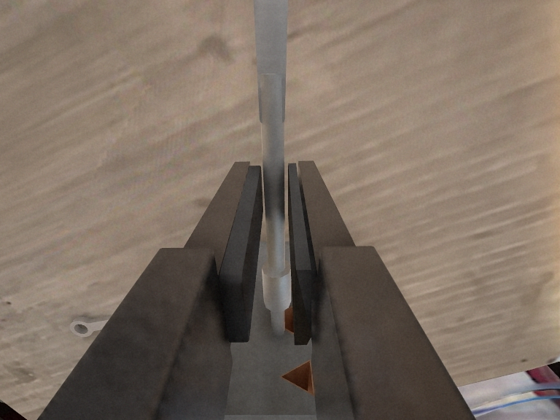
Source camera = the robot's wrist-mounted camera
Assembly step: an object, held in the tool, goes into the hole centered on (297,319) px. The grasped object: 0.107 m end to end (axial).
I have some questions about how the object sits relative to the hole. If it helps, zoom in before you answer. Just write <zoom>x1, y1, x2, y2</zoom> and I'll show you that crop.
<zoom>190, 230, 370, 410</zoom>
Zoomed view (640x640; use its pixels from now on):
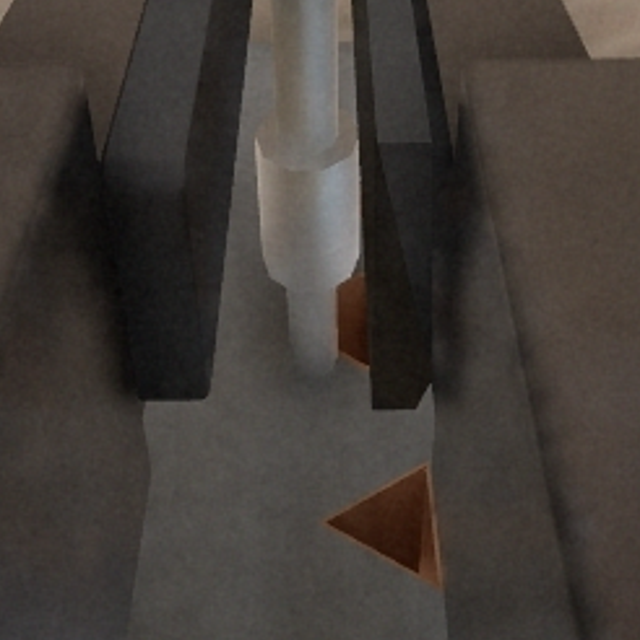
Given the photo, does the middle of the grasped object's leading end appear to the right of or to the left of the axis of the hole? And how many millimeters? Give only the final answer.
7.1 mm left
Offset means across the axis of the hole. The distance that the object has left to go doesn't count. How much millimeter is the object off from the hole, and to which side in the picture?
7.1 mm to the left
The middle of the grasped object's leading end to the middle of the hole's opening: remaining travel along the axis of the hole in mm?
1.4 mm
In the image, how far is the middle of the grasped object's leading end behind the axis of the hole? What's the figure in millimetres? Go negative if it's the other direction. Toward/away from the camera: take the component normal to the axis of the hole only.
-6.6
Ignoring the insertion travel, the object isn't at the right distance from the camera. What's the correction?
Move it farther from the camera.
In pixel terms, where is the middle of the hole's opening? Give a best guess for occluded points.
(381, 318)
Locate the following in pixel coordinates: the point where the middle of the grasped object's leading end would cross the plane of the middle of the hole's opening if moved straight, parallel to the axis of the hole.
(313, 366)
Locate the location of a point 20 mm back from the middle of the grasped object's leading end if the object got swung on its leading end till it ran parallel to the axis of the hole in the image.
(312, 201)
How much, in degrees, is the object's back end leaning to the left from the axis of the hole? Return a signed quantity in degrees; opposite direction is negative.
0
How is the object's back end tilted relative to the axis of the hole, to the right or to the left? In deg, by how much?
0°
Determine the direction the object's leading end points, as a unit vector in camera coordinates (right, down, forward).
[0.01, 0.87, 0.50]
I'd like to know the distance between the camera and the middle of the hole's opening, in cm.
11.4 cm
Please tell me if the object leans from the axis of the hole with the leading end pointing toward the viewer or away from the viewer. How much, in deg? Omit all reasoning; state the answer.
6° away
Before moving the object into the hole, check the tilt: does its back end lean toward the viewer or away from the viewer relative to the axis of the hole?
Toward
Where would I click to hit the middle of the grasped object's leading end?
(313, 356)
